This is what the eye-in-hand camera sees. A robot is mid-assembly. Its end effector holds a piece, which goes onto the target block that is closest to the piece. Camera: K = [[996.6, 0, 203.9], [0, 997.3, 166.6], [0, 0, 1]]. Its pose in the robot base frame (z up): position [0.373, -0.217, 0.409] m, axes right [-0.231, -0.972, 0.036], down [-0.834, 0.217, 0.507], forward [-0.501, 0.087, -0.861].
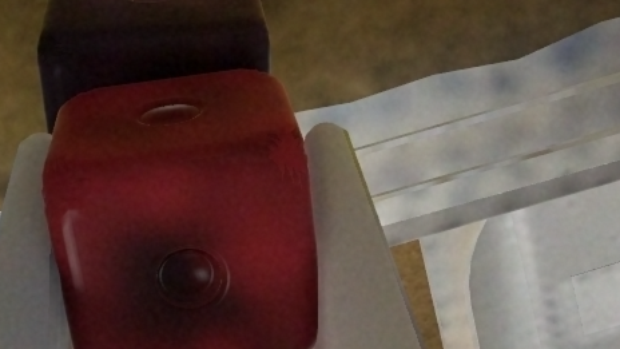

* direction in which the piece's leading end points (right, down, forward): [-0.04, -0.39, 0.92]
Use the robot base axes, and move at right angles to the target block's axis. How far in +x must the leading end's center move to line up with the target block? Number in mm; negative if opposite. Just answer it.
+4.6
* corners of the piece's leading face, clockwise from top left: (60, 90), (276, 61), (295, 251), (97, 278)
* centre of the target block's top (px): (158, 139)
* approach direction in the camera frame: [-0.04, -0.51, 0.86]
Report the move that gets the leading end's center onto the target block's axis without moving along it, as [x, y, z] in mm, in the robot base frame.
[4.6, 2.8, 0.0]
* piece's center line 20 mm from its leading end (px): (186, 232)
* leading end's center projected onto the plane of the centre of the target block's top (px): (182, 160)
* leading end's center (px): (182, 174)
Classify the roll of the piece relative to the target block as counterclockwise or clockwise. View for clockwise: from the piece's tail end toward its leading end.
counterclockwise
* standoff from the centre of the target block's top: 4.3 mm
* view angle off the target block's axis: 29°
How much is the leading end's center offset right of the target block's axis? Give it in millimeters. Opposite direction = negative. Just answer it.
+3.8
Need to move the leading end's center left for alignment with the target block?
yes
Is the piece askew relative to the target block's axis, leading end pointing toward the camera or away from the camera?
away
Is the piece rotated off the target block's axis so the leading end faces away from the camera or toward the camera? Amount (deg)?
7° away
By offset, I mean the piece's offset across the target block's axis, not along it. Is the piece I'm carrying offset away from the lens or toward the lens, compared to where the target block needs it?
It's offset away from the lens.
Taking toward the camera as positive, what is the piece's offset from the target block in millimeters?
-3.8 mm
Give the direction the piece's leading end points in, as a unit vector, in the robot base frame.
[-0.12, 0.04, -0.99]
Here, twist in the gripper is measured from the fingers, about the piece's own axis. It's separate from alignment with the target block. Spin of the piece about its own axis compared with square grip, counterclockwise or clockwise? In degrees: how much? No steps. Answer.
6° counterclockwise
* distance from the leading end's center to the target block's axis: 5.3 mm
